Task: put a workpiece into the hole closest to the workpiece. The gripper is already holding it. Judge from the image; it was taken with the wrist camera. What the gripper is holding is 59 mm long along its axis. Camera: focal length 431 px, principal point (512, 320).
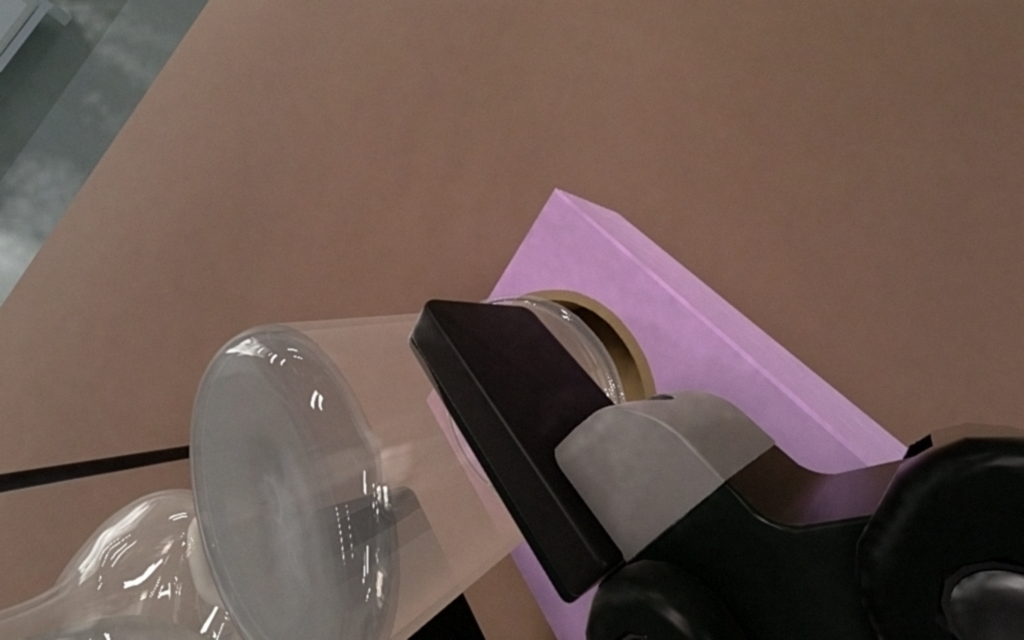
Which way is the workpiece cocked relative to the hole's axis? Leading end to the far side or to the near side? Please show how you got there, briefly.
If it were straight, the workpiece would be seen about 43° from end-on
It's seen about 38° from end-on
Its rear end leans 43 - 38 = 5° to the near side, so its leading end points to the far side
Answer: far side
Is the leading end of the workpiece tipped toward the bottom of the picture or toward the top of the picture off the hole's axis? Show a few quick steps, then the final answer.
Leading end at (523, 400)
50 mm back along its center line: (314, 480)
If it were straight, that would be at (292, 436)
The difference has a component of 46.1 px toward the bottom of the picture
At about 7.31 px/mm, that's 46.1 / 7.31 = 6.3 mm
Its rear end leans asin(6.3 / 50) = 7° that way, so its leading end points toward the top of the picture
Answer: up
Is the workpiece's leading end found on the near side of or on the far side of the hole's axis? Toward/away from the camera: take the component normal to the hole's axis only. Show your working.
Leading end at (523, 400), hole at (551, 399)
Gap along the axis ≈ 10.9 mm
Pushed straight in, it lands at (553, 396)
Its miss has a component of 2.6 px to the near side
Scale that way ≈ 3.13 px/mm
Offset = 2.6 / 3.13 = 0.8 mm
Answer: near side
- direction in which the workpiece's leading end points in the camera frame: [0.59, -0.07, 0.80]
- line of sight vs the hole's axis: 39°
